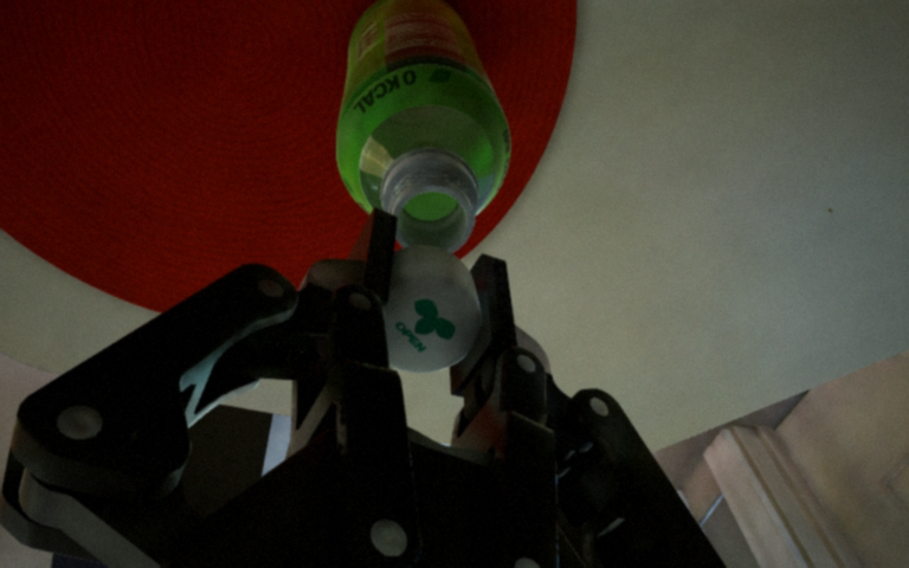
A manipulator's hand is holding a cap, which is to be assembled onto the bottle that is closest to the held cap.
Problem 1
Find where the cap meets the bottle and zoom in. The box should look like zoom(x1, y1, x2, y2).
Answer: zoom(250, 110, 500, 360)
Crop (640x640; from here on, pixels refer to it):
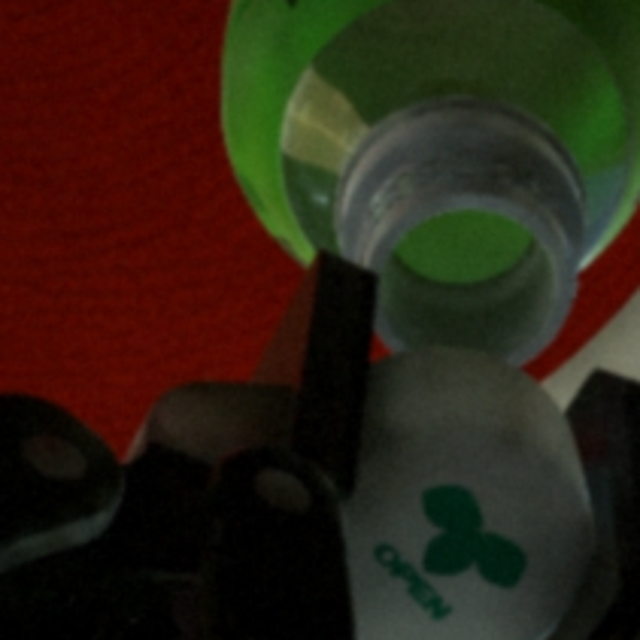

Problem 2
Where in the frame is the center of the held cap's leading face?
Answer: (435, 469)

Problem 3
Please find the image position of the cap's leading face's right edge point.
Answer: (576, 453)

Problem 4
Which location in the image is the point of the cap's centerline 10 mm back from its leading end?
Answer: (441, 518)

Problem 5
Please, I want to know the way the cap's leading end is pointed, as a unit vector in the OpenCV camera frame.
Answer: [-0.10, -0.48, 0.87]

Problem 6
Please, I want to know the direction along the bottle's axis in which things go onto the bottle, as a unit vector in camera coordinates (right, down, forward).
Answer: [-0.09, -0.53, 0.85]

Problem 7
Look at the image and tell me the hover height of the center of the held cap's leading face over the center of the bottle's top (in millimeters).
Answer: 33.5

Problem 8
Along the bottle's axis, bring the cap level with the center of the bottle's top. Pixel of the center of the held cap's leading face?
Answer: (423, 321)

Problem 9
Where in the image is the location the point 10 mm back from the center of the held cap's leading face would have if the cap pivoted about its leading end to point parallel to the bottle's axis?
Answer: (440, 523)

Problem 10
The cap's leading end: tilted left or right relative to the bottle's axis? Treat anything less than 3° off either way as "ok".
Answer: ok

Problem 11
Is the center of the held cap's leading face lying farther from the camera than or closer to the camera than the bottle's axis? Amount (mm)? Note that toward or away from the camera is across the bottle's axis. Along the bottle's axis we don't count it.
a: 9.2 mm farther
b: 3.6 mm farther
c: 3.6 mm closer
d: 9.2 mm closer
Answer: b

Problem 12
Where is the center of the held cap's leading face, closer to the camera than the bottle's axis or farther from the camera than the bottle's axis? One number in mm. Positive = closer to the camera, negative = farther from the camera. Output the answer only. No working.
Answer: -3.6

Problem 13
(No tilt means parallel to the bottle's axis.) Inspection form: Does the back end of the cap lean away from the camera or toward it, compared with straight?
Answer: The back end leans 3° toward the camera.

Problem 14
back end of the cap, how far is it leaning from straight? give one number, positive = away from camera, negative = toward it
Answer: -3°
